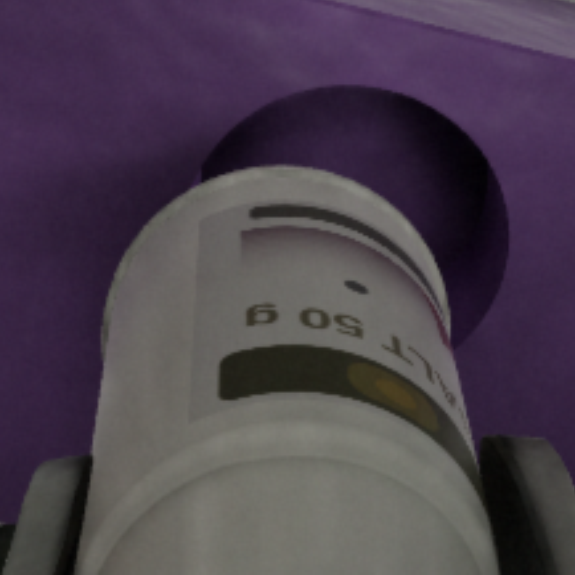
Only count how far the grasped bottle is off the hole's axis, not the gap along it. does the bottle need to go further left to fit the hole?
no

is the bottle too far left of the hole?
yes

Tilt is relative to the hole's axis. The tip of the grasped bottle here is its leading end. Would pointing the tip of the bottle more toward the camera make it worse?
No

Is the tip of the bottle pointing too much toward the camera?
No

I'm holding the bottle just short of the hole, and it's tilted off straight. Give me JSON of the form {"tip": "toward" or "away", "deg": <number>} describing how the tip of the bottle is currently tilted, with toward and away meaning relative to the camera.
{"tip": "away", "deg": 5}

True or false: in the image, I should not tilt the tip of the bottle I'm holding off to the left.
True

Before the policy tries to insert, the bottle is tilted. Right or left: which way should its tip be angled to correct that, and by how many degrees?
Right, 4 degrees

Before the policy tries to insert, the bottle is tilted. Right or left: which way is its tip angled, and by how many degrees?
Left, 4 degrees

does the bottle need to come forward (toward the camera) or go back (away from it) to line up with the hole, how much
forward, 5.3 mm

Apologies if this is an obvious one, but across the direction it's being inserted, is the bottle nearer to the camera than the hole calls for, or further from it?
further
